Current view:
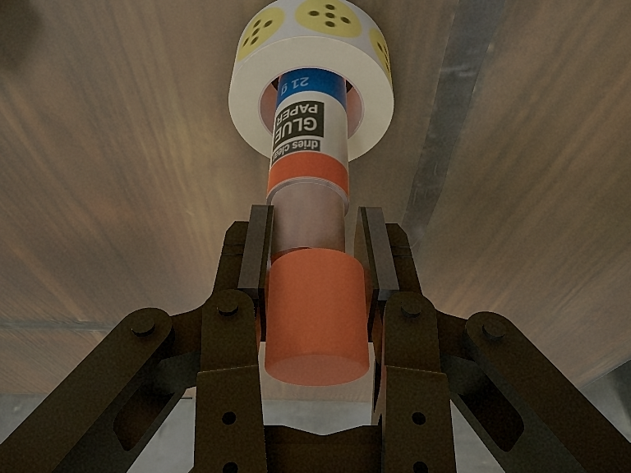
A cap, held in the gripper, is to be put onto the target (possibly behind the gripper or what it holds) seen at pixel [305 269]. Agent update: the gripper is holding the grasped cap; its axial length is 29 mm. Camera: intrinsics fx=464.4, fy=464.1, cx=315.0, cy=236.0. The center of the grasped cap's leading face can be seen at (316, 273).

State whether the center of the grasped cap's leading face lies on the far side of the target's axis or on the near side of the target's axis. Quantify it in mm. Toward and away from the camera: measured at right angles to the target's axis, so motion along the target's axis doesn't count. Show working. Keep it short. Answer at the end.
Leading end at (316, 273), target at (305, 269)
Gap along the axis ≈ 3.1 mm
Pushed straight on, it lands at (316, 264)
Its miss has a component of 5.3 px to the near side
Scale that way ≈ 1.75 px/mm
Offset = 5.3 / 1.75 = 3.0 mm
So: near side, 3.0 mm
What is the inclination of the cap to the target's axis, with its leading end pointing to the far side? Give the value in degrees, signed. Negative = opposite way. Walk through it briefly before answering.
If it were straight, the cap would be seen about 60° from end-on
It's seen about 60° from end-on
Its back end leans 60 - 60 = 0°
So: 0
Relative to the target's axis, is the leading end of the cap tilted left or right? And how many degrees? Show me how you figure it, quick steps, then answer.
Leading end at (316, 273)
20 mm back along its center line: (316, 339)
If it were straight, that would be at (315, 339)
The difference has a component of 1.6 px right
At about 3.8 px/mm, that's 1.6 / 3.8 = 0.4 mm
Its back end leans asin(0.4 / 20) = 1° that way, so its leading end points left
So: left, 1 degree
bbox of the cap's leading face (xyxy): [269, 248, 363, 295]
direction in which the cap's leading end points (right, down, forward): [0.00, -0.82, 0.57]
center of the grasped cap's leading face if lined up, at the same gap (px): (305, 278)
